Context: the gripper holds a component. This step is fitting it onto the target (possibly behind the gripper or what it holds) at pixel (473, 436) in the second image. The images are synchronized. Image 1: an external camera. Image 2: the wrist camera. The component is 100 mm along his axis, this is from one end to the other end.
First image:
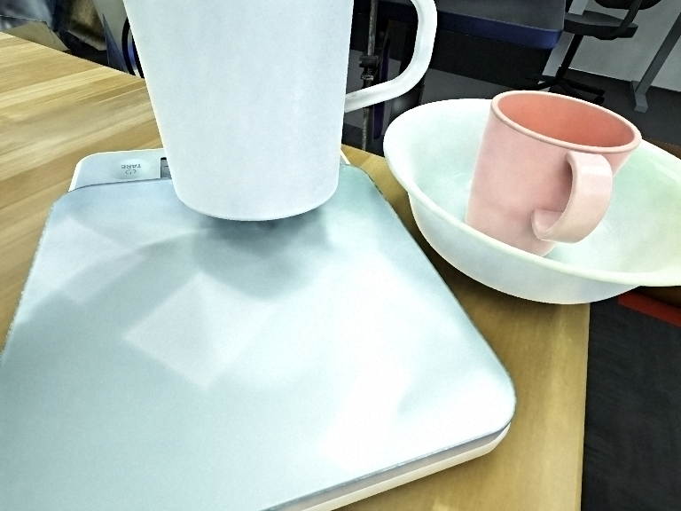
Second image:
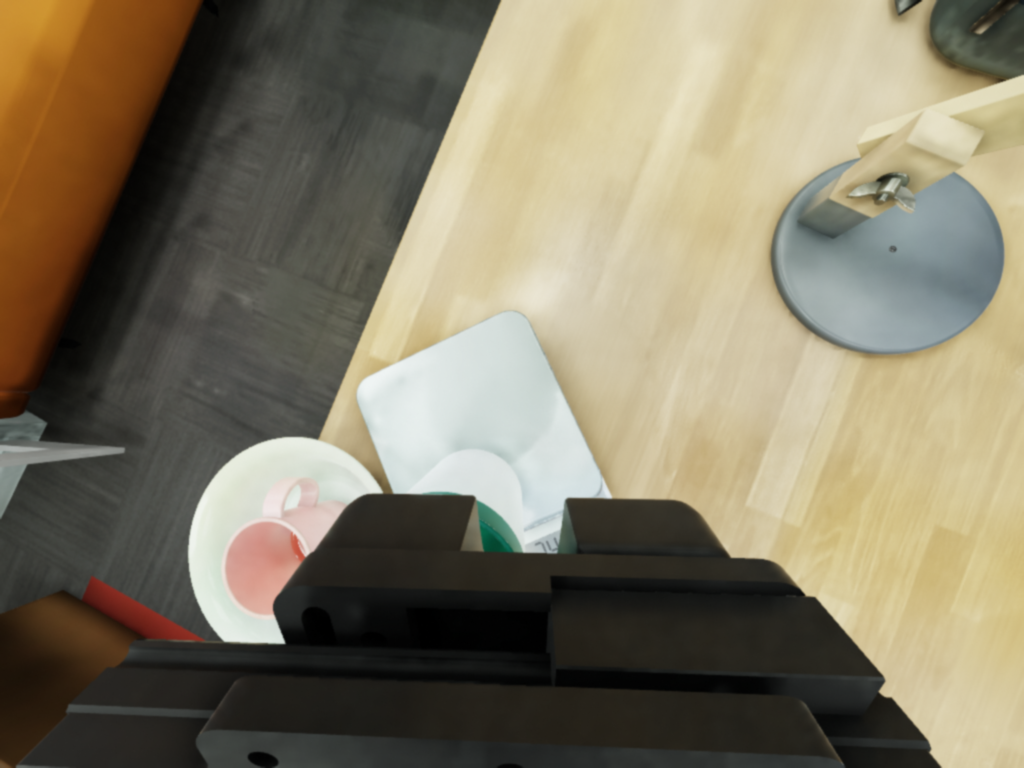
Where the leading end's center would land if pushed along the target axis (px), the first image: (261, 214)
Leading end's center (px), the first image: (259, 183)
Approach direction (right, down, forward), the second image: [0.10, 0.06, 0.99]
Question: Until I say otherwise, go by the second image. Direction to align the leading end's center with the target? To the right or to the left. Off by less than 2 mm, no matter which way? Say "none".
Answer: Left
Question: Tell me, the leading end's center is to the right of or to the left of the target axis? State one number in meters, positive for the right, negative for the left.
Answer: 0.0044
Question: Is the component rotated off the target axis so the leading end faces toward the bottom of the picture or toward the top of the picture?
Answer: Up
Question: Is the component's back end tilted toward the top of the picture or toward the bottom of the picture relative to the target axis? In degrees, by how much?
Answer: Down, 7°
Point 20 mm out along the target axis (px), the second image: (466, 439)
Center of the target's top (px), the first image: (246, 276)
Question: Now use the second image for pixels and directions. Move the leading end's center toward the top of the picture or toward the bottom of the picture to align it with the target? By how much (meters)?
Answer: Up, 0.0384 m
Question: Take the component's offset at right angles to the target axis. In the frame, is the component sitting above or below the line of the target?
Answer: Below
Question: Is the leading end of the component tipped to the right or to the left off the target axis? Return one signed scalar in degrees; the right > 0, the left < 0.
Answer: -3
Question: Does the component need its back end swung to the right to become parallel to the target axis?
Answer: No
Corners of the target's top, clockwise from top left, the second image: (348, 384), (520, 301), (611, 494), (424, 574)
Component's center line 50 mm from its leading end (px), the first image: (248, 49)
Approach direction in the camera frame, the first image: [-0.09, 0.73, 0.67]
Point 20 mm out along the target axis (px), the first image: (242, 234)
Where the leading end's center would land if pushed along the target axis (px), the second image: (478, 489)
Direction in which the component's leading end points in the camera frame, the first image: [-0.04, 0.82, 0.57]
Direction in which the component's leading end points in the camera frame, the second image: [0.05, -0.06, 1.00]
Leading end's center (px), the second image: (474, 495)
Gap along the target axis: 0.0157 m
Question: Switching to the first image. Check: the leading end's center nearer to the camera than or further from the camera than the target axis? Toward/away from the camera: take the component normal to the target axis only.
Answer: Further
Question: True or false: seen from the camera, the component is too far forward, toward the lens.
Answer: False
